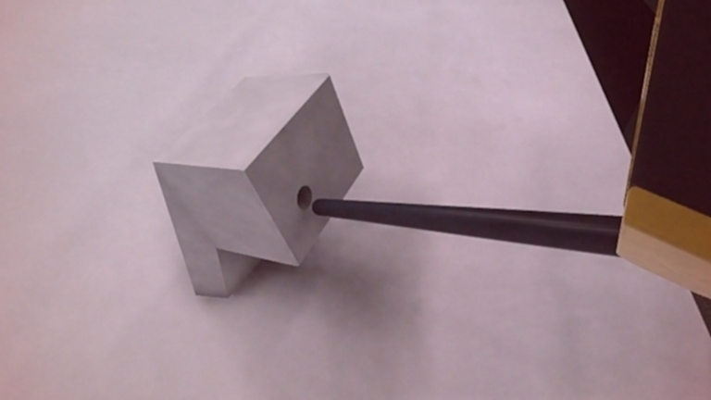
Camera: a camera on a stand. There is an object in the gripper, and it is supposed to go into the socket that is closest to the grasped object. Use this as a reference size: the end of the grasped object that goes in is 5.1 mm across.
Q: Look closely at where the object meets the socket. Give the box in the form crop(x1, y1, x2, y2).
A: crop(270, 150, 390, 270)
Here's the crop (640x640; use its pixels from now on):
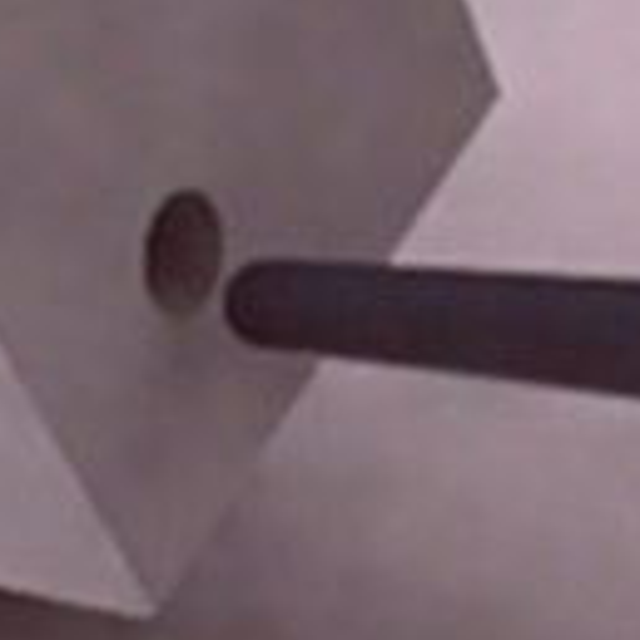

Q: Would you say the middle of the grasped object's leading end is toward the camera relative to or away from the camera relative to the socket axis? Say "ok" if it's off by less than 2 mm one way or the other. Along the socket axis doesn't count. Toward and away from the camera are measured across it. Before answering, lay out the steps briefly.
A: Leading end at (233, 300), socket at (184, 253)
Gap along the axis ≈ 2.2 mm
Pushed straight in, it lands at (197, 295)
Its miss has a component of 19.2 px away from the camera
Scale that way ≈ 12.75 px/mm
Offset = 19.2 / 12.75 = 1.5 mm
So: ok

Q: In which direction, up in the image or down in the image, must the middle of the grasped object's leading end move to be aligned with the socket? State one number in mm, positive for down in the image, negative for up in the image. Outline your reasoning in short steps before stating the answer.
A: Leading end at (233, 300), socket at (184, 253)
Gap along the axis ≈ 2.2 mm
Pushed straight in, it lands at (197, 295)
Its miss has a component of 40.3 px down in the image
Scale that way ≈ 20.81 px/mm
Offset = 40.3 / 20.81 = 1.9 mm
So: -1.9

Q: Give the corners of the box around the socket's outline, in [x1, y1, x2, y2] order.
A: [142, 187, 224, 318]

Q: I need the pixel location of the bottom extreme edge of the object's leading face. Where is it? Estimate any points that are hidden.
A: (229, 344)

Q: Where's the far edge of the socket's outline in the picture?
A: (223, 259)

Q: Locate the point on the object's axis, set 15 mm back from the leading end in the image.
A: (501, 326)

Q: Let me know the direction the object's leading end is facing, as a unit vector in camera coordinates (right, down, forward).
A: [-0.84, -0.07, 0.54]

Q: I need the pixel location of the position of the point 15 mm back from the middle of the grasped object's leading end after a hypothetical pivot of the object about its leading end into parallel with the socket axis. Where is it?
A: (505, 337)
